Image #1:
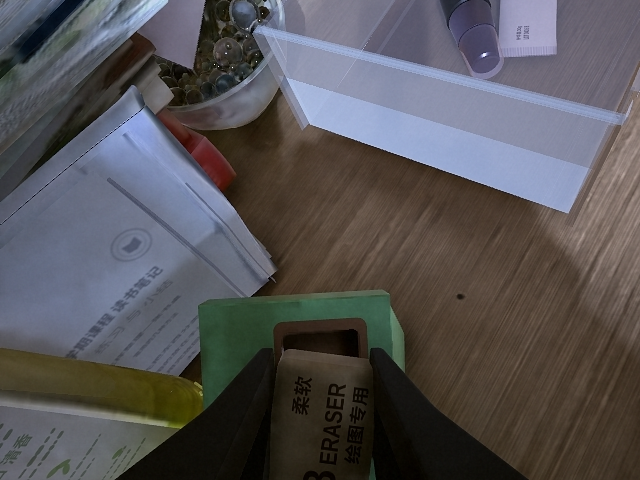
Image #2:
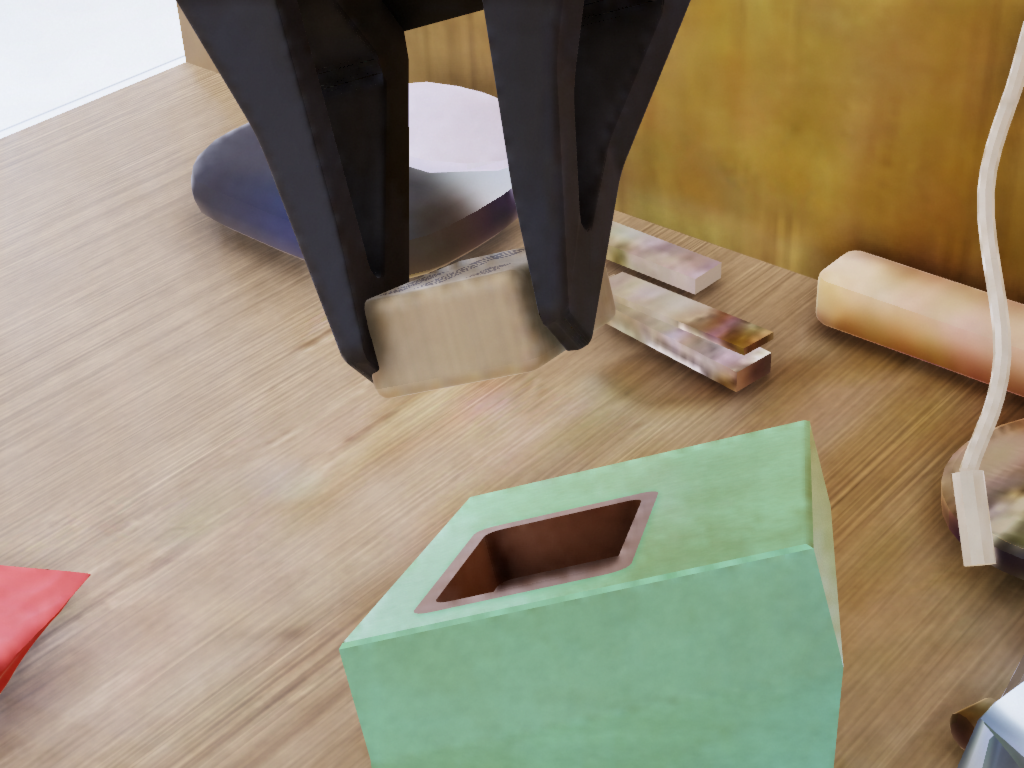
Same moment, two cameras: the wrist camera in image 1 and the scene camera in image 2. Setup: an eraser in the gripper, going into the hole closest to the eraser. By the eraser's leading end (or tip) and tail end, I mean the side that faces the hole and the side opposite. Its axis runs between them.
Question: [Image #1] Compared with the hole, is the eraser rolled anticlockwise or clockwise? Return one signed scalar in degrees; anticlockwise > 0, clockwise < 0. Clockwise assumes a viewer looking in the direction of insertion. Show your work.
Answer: Across its leading end, its midline runs from (273, 420) to (367, 432)
Matched to the hole, that would run from (273, 428) to (367, 423)
So it's rolled about 10° clockwise
Answer: -10
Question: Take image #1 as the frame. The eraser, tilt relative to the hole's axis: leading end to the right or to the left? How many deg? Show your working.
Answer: Leading end at (320, 426)
10 mm back along its center line: (320, 442)
If it were straight, that would be at (321, 443)
The difference has a component of 1.1 px to the left
At about 4.16 px/mm, that's 1.1 / 4.16 = 0.3 mm
Its tail end leans asin(0.3 / 10) = 2° that way, so its leading end points to the right
Answer: Right, 2°
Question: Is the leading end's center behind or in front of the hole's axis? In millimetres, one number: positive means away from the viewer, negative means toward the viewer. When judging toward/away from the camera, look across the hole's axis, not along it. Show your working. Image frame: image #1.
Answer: Image #1: leading end at (320, 426), hole at (323, 392)
Image #2: leading end at (504, 357), hole at (544, 547)
Let g be the gap along the axis, d the offset away from image #1's camera, and s the offset to the right in image #1
s ≈ -1.6 mm
In image #1 it looks 8.4 mm out along the axis: 0.31 g + 0.95 d + 0.02 s = 8.4
In image #2 it looks 27.7 mm out along the axis: 0.98 g + 0.21 d + 0.04 s = 27.7
Solving: g = 28.4 mm, d = -0.4 mm
Answer: -0.4
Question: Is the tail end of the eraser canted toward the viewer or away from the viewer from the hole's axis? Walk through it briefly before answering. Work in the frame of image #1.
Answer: If it were straight, the eraser would be seen about 22° from end-on
It's seen about 20° from end-on
Its tail end leans 22 - 20 = 2° toward the viewer, so its leading end points away from the viewer
Answer: Toward
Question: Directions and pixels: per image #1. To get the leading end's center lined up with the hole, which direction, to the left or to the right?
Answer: Right
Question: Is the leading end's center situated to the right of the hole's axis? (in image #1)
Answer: No
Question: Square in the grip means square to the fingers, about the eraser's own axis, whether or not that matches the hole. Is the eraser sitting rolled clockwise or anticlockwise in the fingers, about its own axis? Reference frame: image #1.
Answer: Clockwise
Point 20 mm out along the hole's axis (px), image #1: (325, 415)
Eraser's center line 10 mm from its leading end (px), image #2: (487, 290)
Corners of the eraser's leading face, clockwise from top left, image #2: (372, 403), (475, 346), (621, 317), (539, 372)
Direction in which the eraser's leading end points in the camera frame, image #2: [0.24, 0.96, 0.15]
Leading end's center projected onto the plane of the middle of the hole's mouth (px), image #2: (555, 546)
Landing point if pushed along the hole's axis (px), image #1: (318, 390)
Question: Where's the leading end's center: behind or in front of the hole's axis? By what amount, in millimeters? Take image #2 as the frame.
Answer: In front, 0.9 mm
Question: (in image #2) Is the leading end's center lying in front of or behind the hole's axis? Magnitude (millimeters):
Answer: In front, 0.9 mm
